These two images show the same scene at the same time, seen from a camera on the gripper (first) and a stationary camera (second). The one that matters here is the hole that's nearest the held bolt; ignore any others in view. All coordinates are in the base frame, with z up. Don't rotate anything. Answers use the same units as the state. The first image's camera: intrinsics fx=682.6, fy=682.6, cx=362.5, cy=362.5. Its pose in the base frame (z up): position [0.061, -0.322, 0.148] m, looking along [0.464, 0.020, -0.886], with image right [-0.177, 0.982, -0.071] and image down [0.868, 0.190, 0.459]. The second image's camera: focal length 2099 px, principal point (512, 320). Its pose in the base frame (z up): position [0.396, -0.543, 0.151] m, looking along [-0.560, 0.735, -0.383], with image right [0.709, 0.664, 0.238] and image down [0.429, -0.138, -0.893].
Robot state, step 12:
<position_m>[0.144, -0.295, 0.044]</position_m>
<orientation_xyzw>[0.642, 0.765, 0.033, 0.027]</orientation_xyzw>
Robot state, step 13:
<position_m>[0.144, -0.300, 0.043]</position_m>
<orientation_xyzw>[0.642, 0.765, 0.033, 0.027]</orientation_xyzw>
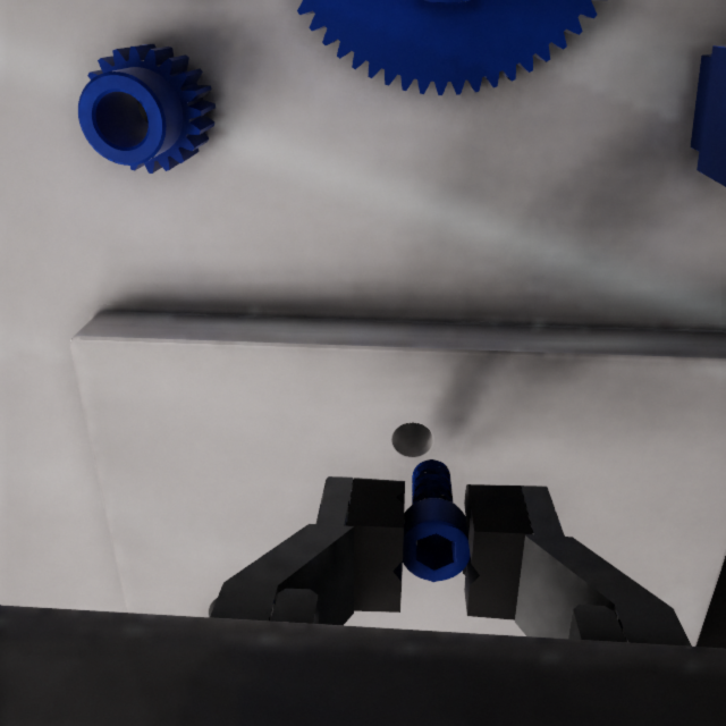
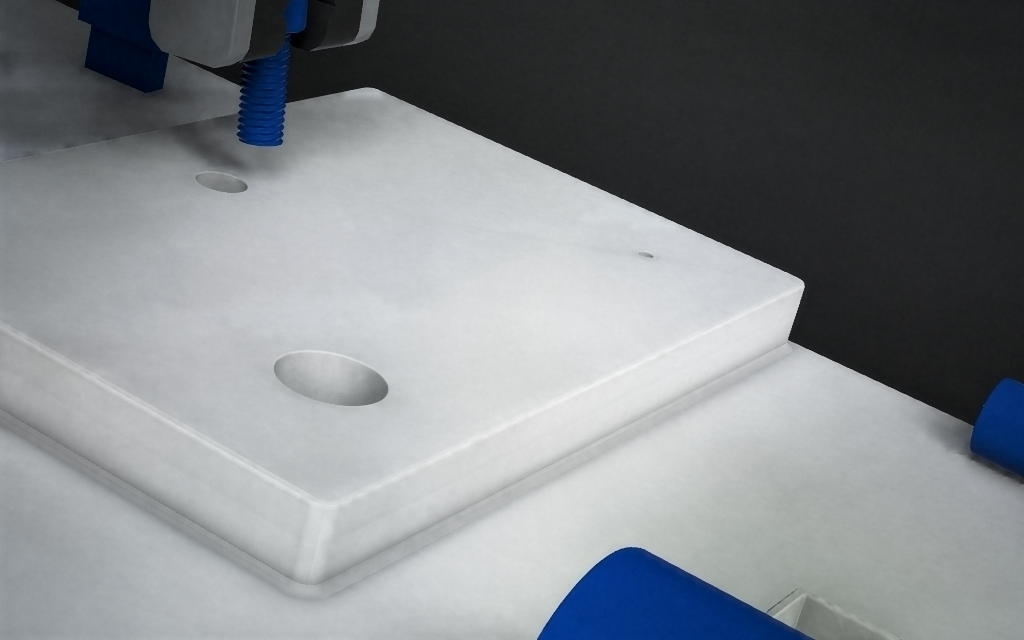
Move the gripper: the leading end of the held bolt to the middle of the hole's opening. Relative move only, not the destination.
[-0.002, -0.005, -0.008]
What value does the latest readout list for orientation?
[0.642, 0.765, 0.033, 0.027]
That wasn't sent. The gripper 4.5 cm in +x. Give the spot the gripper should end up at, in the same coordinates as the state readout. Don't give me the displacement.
[0.189, -0.300, 0.043]
